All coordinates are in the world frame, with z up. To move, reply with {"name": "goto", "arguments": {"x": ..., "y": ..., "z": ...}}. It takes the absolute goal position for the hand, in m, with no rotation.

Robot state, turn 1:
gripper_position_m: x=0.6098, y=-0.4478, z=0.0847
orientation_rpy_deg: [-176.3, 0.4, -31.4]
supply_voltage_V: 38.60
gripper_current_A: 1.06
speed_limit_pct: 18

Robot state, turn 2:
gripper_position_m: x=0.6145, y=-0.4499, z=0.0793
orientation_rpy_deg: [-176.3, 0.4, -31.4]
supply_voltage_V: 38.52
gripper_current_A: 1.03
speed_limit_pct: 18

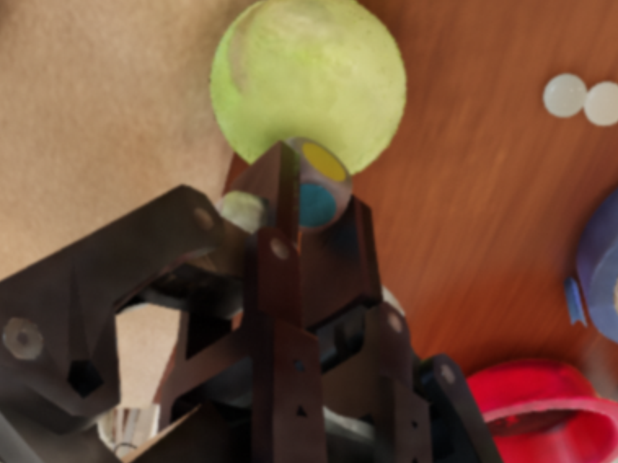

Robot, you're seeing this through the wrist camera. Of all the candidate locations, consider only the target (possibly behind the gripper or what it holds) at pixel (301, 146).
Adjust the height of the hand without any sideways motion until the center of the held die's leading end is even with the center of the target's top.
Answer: {"name": "goto", "arguments": {"x": 0.6145, "y": -0.4499, "z": 0.0762}}
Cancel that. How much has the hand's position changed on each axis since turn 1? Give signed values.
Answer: x=0.0047, y=-0.0021, z=-0.0054
